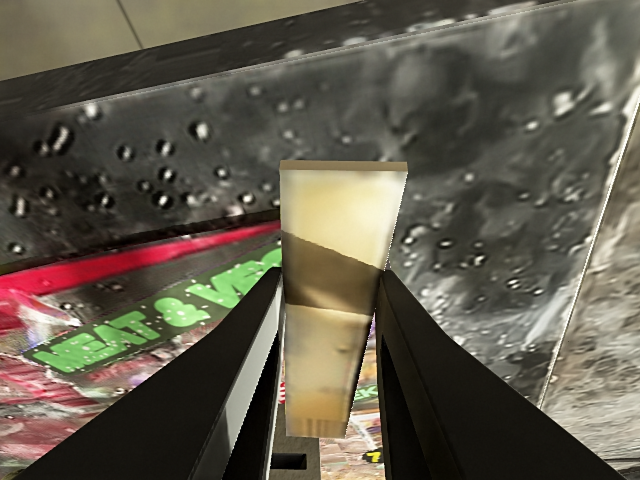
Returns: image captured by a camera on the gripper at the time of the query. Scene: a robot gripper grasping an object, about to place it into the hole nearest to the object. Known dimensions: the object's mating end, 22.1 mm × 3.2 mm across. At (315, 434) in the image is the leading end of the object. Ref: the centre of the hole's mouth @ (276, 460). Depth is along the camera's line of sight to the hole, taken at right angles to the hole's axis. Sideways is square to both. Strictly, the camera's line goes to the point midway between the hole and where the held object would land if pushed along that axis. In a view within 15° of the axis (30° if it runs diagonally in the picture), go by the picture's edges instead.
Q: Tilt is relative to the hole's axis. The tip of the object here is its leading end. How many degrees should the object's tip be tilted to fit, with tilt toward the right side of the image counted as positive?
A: -7.6°

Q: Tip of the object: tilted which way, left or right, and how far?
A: 7.6° to the right

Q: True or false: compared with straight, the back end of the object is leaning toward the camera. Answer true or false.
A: true

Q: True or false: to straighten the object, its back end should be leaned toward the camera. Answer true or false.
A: false

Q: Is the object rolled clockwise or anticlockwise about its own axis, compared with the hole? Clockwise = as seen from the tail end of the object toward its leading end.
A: clockwise

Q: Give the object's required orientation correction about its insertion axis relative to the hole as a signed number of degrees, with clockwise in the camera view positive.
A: -4.8°

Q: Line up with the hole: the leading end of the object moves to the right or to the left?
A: left

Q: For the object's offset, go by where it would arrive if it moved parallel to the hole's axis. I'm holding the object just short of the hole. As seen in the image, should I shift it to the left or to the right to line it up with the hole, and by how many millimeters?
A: To the left, 9.9 mm
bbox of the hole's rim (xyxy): [245, 452, 306, 469]
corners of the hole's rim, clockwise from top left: (246, 452), (306, 453), (306, 469), (245, 468)
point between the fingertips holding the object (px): (330, 288)
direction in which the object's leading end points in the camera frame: [-0.04, 0.66, 0.75]
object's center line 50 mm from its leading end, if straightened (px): (346, 368)
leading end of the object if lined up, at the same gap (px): (288, 428)
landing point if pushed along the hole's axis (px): (300, 466)
